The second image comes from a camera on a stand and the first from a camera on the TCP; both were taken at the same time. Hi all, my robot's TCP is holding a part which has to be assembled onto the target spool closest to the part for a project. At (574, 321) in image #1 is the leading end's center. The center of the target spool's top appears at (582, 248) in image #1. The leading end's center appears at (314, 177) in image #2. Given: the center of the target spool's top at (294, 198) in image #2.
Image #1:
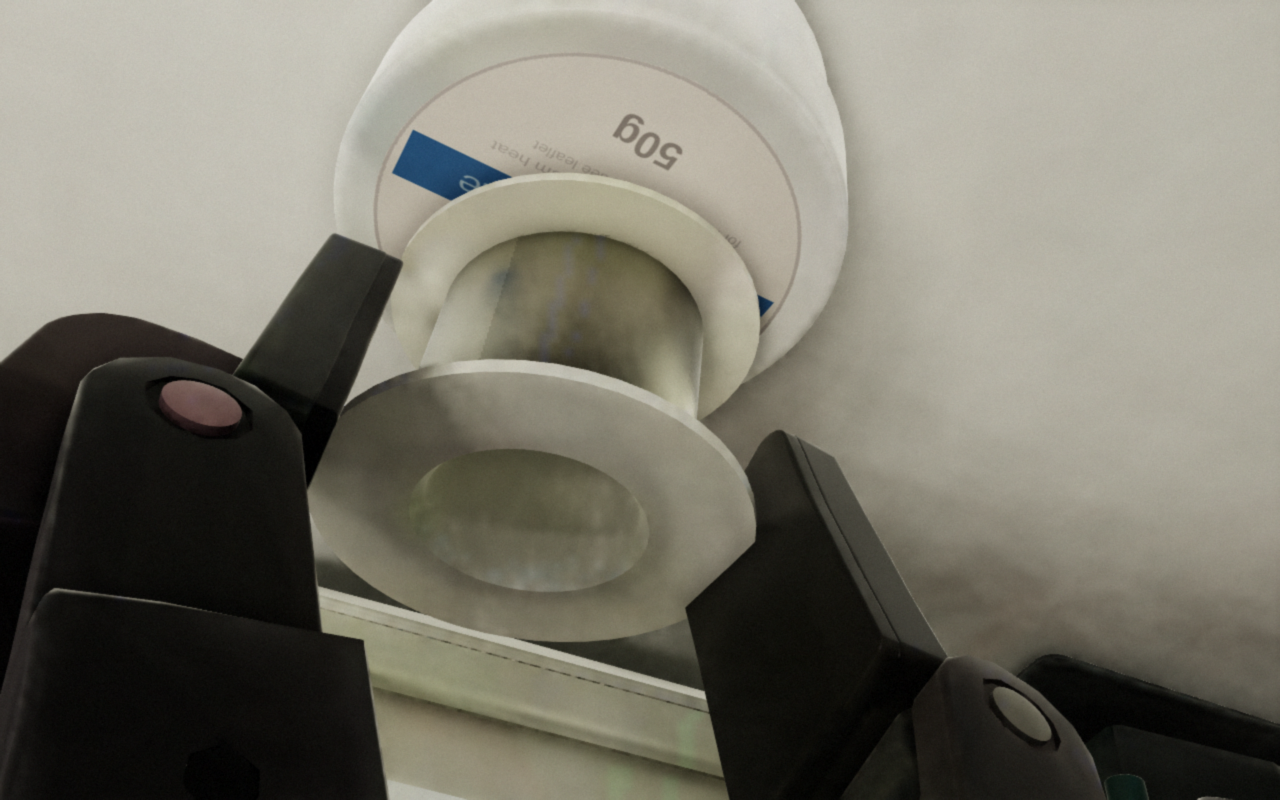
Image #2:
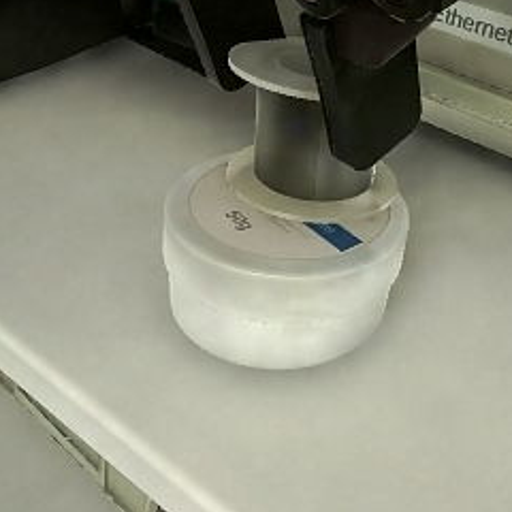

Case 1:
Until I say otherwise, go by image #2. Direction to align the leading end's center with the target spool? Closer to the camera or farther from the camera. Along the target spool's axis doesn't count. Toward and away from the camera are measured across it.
Closer
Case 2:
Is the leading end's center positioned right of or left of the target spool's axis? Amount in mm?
4.4 mm right
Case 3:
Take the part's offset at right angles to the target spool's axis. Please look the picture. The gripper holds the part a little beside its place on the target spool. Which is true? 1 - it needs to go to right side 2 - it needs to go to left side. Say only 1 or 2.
2
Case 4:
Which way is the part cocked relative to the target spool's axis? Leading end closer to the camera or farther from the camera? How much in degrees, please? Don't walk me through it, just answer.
1° closer
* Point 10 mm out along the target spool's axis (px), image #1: (568, 302)
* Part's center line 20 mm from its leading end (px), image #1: (548, 441)
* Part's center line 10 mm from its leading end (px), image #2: (317, 144)
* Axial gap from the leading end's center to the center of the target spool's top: 1.3 mm
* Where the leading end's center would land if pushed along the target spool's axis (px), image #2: (313, 181)
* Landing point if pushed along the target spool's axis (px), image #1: (576, 314)
